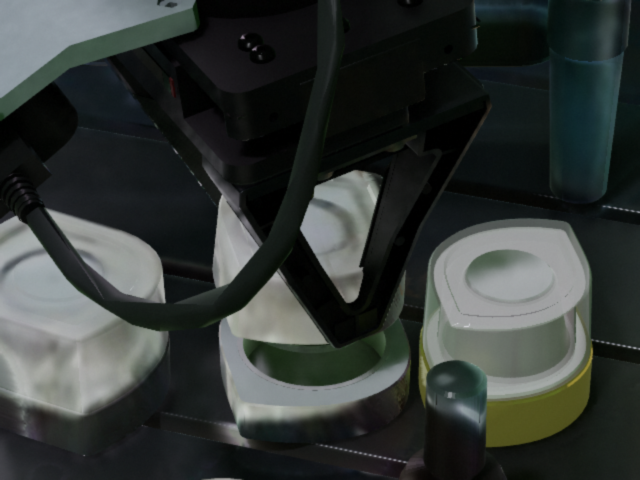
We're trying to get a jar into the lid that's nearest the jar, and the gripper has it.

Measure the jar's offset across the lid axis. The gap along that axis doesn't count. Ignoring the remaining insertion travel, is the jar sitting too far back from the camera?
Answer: Yes.
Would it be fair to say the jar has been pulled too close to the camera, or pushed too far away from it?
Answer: pushed
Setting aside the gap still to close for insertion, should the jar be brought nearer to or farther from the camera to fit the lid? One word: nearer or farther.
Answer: nearer
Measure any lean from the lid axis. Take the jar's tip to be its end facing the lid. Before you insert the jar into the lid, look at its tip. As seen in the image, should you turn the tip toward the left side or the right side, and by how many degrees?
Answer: The right side, 4 degrees
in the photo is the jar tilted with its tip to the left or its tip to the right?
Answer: left
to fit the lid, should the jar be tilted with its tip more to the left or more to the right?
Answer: right
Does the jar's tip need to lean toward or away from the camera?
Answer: It needs to lean away from the camera.
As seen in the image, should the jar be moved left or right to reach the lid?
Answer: Right
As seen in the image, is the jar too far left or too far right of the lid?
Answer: Too far left
